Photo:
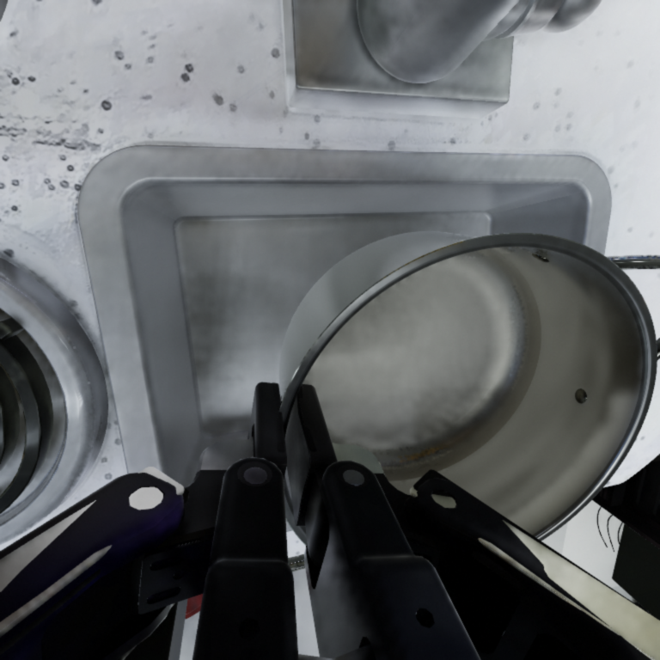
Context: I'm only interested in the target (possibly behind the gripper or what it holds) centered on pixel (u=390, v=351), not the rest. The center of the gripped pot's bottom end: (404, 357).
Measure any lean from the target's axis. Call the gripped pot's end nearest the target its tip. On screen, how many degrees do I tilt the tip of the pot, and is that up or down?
8.0°, down

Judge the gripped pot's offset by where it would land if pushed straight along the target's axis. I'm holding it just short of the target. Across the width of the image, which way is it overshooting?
To the right.

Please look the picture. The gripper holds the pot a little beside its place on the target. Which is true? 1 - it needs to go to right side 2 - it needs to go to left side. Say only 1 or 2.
2

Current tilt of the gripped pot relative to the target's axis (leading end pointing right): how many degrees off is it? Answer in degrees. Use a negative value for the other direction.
2.7

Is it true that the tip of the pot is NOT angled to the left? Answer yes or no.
yes

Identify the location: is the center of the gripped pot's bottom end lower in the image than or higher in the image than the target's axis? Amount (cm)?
0.0 cm
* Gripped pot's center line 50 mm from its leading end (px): (458, 420)
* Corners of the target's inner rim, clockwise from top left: (114, 181), (595, 182), (558, 454), (172, 530)
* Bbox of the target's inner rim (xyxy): [114, 181, 595, 530]
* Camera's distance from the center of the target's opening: 18.6 cm
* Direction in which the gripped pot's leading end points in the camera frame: [-0.19, -0.37, 0.91]
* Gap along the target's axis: 1.2 cm
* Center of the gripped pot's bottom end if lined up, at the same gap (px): (400, 358)
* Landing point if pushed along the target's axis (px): (393, 350)
